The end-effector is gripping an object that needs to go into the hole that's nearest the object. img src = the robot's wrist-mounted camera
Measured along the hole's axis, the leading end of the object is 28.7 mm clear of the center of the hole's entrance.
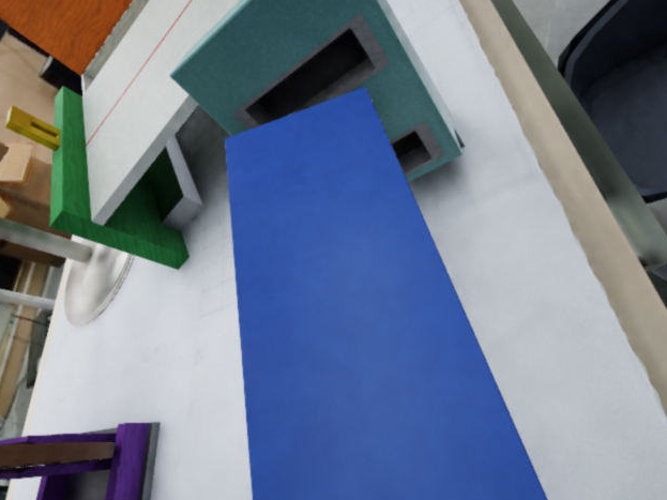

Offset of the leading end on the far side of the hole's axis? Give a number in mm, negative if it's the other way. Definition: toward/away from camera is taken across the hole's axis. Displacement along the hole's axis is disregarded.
0.3
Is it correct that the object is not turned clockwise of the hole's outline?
No
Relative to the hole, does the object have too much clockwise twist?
Yes.
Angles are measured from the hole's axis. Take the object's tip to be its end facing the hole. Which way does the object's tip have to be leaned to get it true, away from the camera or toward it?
Away
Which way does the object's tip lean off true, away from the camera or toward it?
Toward
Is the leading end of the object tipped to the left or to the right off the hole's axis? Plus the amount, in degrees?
left, 15.1 degrees
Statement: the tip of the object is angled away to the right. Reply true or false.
false
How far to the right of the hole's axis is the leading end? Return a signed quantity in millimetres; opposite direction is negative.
0.0
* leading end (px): (300, 128)
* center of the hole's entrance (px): (307, 89)
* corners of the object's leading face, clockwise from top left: (224, 138), (365, 85), (373, 119), (243, 166)
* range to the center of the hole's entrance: 16.2 cm
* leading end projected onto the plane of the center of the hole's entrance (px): (307, 90)
